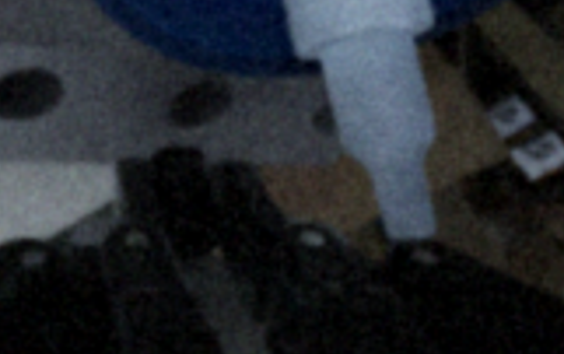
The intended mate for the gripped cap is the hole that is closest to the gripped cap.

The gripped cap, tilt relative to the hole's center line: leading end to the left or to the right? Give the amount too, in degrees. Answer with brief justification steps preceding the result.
Leading end at (176, 159)
20 mm back along its center line: (184, 233)
If it were straight, that would be at (202, 227)
The difference has a component of 19.6 px to the left
At about 4.23 px/mm, that's 19.6 / 4.23 = 4.6 mm
Its tail end leans asin(4.6 / 20) = 13° that way, so its leading end points to the right
=> right, 13 degrees
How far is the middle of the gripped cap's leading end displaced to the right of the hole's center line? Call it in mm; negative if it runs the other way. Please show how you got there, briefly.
Leading end at (176, 159), hole at (201, 105)
Gap along the axis ≈ 11.2 mm
Pushed straight in, it lands at (163, 126)
Its miss has a component of 42.6 px to the left
Scale that way ≈ 3.82 px/mm
Offset = 42.6 / 3.82 = 11.2 mm
=> -11.2
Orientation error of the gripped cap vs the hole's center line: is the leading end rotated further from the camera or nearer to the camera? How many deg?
nearer, 1 degree
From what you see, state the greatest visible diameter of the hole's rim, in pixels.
70 px
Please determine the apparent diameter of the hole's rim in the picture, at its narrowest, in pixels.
40 px
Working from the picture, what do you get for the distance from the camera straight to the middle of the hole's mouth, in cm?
18.1 cm
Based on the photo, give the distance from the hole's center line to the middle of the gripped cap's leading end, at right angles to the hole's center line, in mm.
11.4 mm
